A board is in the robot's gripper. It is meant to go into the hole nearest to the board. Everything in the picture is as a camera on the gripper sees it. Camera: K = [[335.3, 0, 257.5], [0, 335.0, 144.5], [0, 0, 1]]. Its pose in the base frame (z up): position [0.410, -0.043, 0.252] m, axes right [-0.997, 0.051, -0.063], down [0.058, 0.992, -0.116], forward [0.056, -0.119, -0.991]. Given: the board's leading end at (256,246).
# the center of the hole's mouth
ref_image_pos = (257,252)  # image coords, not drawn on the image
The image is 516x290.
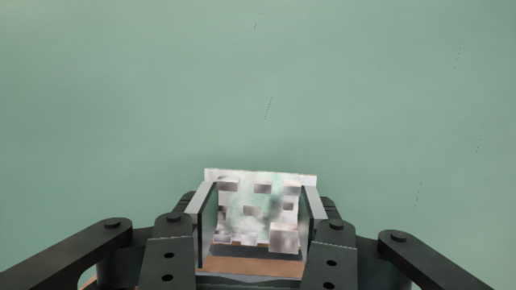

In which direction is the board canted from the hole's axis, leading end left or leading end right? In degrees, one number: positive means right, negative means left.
-0.8
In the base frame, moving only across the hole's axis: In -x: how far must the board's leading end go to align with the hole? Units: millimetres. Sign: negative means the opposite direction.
0.0
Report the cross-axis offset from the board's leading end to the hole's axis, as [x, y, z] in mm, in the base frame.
[0.0, -0.6, -2.3]
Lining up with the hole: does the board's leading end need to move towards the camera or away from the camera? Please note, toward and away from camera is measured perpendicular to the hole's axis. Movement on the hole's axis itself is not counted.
away
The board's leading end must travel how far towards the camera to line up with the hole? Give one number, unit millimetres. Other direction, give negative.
-2.4
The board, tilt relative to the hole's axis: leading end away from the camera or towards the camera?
away
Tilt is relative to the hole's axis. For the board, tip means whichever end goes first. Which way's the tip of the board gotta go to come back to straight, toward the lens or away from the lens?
Toward
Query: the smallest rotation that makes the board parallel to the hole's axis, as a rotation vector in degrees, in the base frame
[10, 0, 1]
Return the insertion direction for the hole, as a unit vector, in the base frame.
[0.08, 0.96, -0.26]
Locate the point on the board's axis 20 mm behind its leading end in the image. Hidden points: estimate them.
(258,210)
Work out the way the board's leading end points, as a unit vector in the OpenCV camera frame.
[-0.03, 0.95, 0.32]
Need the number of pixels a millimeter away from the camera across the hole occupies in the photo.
0.9
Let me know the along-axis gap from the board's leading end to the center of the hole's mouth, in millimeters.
4.3
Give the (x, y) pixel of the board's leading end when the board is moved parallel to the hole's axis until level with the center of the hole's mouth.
(256,254)
